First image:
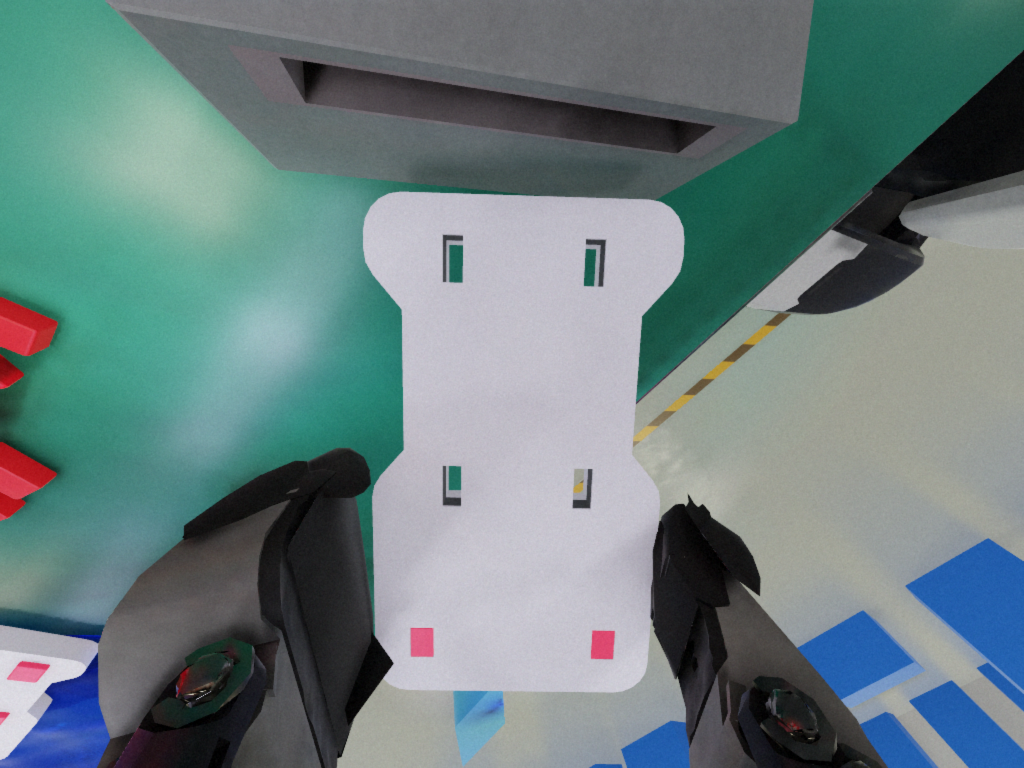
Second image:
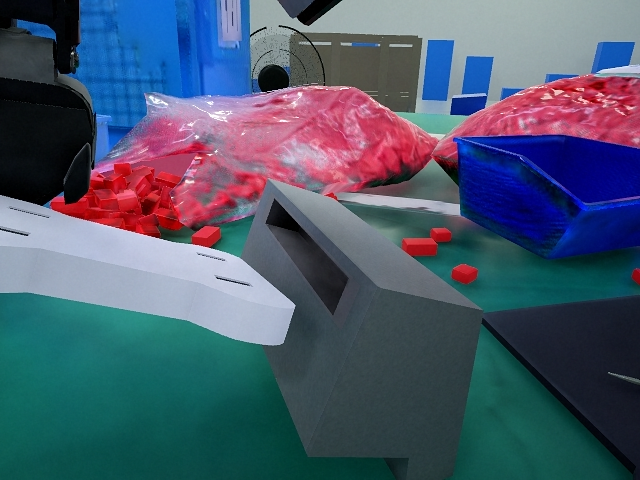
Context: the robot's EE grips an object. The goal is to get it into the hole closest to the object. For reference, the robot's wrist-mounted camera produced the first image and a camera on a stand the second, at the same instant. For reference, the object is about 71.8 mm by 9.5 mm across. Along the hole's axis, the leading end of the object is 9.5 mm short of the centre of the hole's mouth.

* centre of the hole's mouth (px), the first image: (518, 115)
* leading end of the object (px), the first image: (524, 203)
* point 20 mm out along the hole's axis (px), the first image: (516, 232)
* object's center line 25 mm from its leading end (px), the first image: (521, 312)
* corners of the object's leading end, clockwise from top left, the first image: (379, 190), (671, 200), (653, 214), (392, 206)
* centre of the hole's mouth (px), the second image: (297, 244)
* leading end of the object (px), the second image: (258, 291)
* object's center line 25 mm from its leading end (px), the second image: (180, 274)
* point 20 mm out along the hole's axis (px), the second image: (240, 230)
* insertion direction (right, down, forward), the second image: [0.87, 0.22, 0.44]
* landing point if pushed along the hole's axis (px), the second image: (285, 296)
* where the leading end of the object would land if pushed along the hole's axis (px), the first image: (525, 159)
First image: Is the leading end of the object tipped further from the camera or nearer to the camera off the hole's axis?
further
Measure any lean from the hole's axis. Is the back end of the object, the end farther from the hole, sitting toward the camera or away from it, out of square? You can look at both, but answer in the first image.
Toward the camera
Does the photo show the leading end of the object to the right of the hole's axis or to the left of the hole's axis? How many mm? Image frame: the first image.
2 mm right
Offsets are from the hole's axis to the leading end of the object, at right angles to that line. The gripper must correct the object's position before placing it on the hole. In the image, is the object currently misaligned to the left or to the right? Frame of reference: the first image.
To the right
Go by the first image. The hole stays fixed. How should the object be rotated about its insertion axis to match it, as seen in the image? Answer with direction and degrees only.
clockwise 12 degrees
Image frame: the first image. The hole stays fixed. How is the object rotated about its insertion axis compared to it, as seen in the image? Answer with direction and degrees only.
counterclockwise 12 degrees
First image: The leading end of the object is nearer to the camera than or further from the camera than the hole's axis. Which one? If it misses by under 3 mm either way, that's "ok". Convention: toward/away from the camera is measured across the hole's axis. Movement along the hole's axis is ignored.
further
